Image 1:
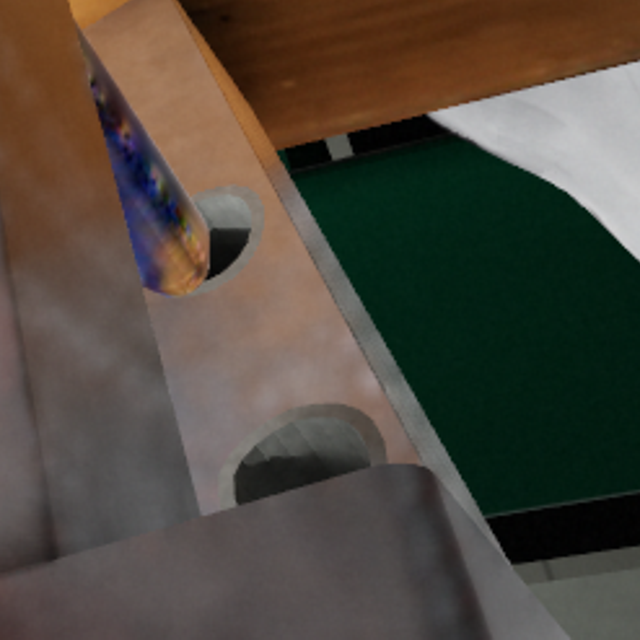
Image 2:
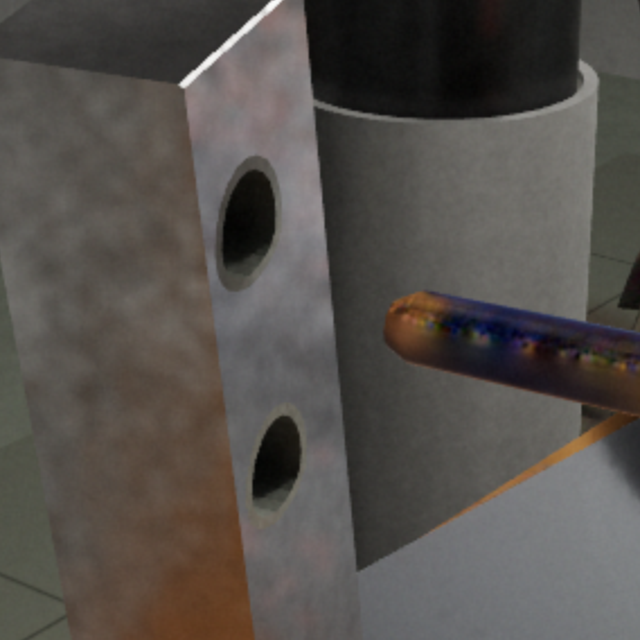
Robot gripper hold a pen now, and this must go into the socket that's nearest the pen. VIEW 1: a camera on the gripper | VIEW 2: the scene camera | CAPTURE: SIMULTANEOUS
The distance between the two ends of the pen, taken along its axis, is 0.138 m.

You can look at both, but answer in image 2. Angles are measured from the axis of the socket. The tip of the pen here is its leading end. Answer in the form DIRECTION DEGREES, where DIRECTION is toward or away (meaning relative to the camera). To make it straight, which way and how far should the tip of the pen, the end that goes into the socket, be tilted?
toward 3
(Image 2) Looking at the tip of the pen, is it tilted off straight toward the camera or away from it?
Away
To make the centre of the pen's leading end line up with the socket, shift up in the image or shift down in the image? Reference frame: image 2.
Up
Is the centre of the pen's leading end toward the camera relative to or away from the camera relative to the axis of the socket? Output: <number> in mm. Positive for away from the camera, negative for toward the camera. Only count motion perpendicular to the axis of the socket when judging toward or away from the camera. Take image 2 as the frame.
6.0
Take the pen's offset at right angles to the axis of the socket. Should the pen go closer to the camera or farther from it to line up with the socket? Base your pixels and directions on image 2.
Closer
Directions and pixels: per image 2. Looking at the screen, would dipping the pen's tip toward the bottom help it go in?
Yes
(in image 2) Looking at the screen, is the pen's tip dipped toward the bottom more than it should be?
No
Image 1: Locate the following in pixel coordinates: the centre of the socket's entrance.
(300, 478)
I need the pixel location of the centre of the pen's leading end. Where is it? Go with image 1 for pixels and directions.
(180, 272)
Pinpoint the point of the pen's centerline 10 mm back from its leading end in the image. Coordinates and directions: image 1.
(142, 215)
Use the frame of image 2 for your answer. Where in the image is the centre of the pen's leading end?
(395, 323)
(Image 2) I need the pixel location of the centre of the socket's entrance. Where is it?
(249, 226)
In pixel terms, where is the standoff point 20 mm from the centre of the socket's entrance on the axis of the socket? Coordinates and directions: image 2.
(366, 247)
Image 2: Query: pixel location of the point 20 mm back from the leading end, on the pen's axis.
(514, 350)
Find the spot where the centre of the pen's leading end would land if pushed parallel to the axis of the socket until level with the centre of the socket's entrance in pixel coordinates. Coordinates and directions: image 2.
(254, 296)
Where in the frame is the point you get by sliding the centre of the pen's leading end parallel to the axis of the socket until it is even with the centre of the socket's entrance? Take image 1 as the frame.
(275, 399)
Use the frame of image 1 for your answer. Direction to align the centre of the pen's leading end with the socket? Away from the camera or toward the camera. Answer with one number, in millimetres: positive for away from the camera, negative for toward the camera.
-11.6
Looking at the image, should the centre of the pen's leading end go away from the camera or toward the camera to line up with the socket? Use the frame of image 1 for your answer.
Toward
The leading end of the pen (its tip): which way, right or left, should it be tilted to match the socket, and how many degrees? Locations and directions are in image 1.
Right, 3°
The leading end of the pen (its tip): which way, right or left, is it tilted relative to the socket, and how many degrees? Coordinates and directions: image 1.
Left, 3°
